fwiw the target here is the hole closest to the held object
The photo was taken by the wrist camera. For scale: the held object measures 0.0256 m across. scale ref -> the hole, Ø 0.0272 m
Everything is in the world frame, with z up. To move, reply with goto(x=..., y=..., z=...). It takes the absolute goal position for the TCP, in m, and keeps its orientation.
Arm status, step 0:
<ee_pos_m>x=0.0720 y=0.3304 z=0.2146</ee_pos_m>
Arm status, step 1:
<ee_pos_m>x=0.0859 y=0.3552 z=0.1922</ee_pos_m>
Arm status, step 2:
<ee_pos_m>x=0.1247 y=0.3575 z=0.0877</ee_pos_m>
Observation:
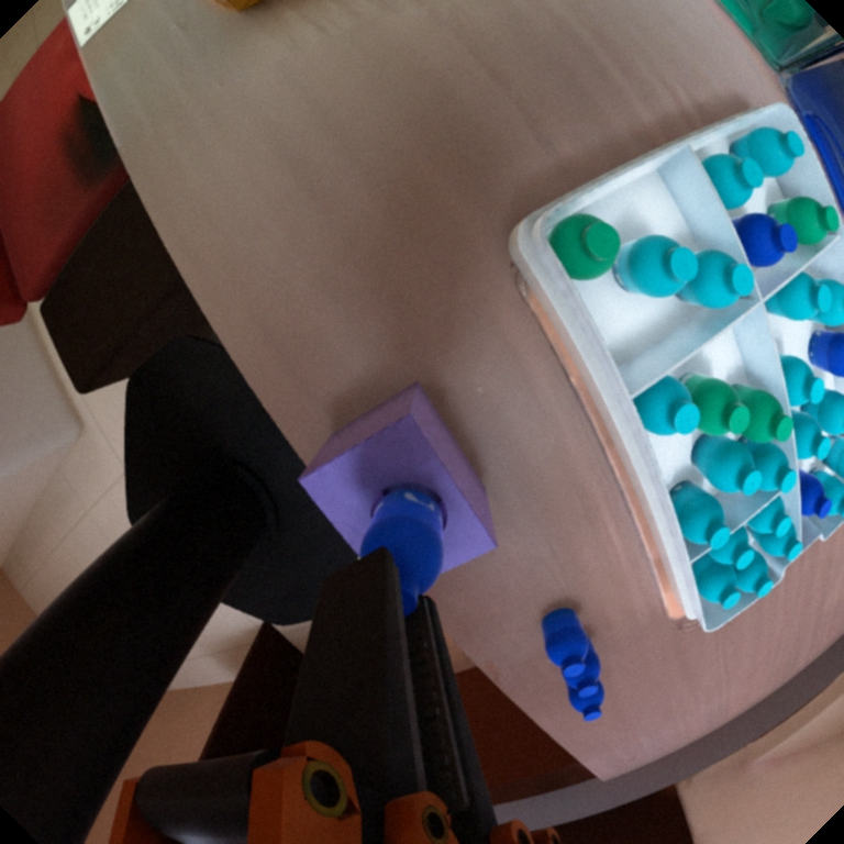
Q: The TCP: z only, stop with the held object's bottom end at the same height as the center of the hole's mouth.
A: goto(x=0.1247, y=0.3575, z=0.0868)
